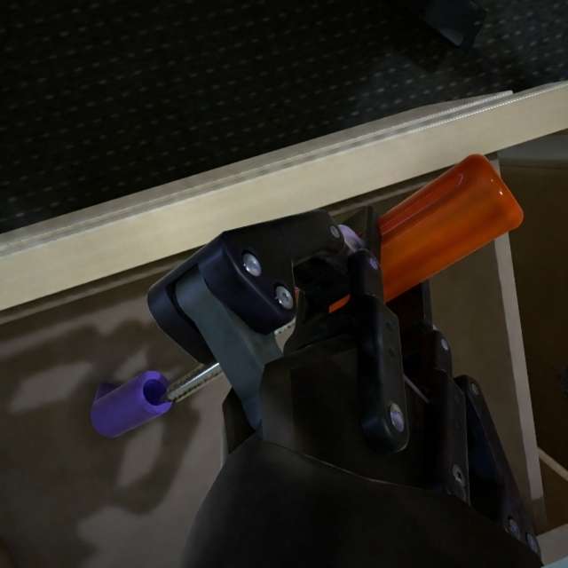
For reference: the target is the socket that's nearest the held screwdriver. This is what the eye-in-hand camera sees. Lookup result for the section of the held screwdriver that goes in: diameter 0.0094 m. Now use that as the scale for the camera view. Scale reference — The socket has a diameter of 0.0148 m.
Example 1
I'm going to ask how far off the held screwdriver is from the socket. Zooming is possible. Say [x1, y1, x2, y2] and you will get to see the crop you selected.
[100, 360, 210, 470]
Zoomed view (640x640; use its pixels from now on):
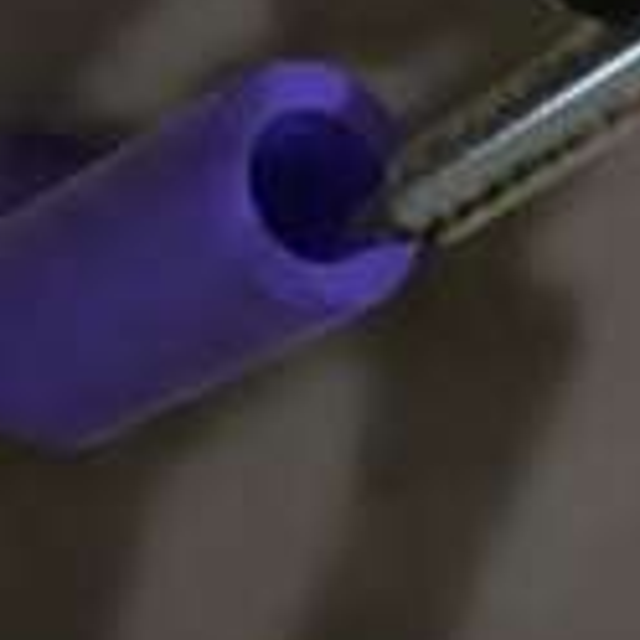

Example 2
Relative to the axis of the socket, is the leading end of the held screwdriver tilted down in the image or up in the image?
Down

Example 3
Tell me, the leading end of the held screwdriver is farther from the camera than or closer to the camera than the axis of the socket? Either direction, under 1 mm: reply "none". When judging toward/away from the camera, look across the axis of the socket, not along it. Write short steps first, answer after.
Leading end at (346, 247), socket at (317, 185)
Gap along the axis ≈ 6.5 mm
Pushed straight in, it lands at (304, 268)
Its miss has a component of 49.1 px closer to the camera
Scale that way ≈ 9.04 px/mm
Offset = 49.1 / 9.04 = 5.4 mm
So: Closer

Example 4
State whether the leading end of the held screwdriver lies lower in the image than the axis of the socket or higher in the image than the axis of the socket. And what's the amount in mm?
6.1 mm lower

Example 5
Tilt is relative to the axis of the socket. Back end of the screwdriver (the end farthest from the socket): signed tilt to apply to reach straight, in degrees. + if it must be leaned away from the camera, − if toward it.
-6°

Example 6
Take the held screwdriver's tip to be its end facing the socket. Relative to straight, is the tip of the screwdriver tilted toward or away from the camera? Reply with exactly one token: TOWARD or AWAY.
TOWARD
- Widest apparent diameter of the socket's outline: 161 px
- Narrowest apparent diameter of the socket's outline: 130 px
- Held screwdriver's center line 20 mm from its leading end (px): (492, 154)
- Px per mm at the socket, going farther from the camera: 8.9
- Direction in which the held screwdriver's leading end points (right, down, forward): [-0.74, 0.51, 0.44]
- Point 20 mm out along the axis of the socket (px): (449, 113)
